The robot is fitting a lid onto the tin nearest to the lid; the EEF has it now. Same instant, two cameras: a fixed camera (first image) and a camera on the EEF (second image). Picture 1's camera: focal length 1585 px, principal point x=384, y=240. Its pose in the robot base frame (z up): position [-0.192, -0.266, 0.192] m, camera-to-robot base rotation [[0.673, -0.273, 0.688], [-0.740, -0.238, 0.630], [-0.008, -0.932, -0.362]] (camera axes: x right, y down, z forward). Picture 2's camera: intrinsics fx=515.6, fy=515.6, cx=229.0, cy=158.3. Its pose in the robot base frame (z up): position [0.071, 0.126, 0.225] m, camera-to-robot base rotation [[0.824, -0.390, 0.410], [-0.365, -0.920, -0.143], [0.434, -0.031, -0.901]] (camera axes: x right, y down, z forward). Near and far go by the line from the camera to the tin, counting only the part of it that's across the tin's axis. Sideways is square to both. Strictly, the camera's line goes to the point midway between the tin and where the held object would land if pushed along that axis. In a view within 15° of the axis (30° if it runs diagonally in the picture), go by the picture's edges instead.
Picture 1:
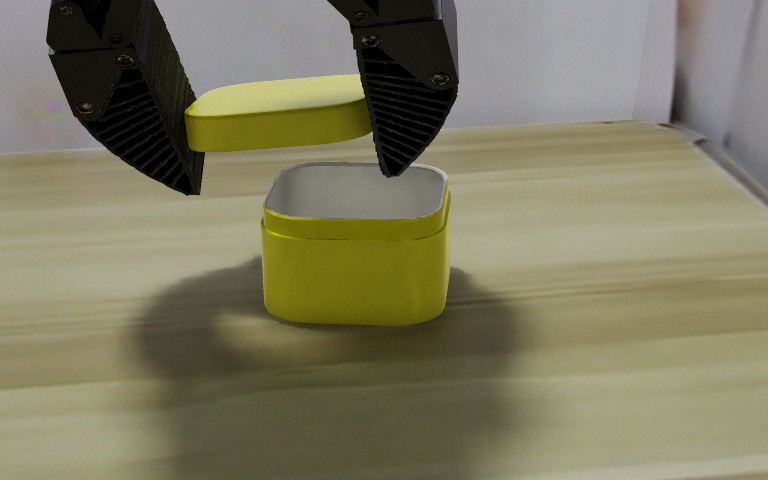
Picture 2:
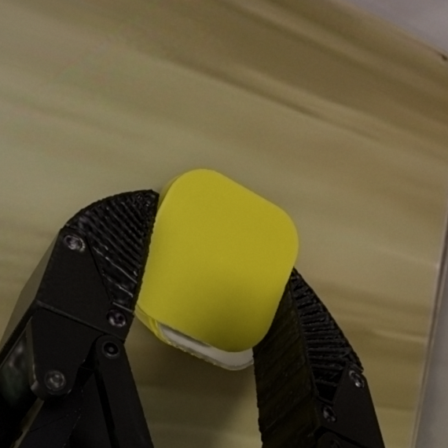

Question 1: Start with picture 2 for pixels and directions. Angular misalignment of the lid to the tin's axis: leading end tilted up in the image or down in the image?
Down
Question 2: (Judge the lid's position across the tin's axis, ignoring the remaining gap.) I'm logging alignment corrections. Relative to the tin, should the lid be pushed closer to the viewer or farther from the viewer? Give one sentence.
It should be pushed farther from the viewer.
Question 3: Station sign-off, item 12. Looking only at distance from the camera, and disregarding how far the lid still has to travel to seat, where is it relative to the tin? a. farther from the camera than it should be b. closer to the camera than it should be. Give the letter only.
b
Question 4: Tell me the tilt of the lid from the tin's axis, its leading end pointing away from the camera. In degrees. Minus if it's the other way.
5
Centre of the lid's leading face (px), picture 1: x=287, y=129
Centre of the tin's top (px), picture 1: x=357, y=189
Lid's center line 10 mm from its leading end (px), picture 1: x=283, y=96
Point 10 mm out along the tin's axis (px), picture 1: x=357, y=157
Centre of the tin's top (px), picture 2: x=228, y=295
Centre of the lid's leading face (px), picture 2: x=209, y=258
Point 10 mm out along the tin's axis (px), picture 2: x=239, y=300
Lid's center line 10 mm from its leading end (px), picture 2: x=219, y=259
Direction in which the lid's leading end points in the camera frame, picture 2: [-0.39, 0.17, 0.90]
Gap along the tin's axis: 16 mm
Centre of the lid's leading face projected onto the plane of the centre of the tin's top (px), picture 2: x=193, y=253
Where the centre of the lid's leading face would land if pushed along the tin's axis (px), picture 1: x=289, y=178
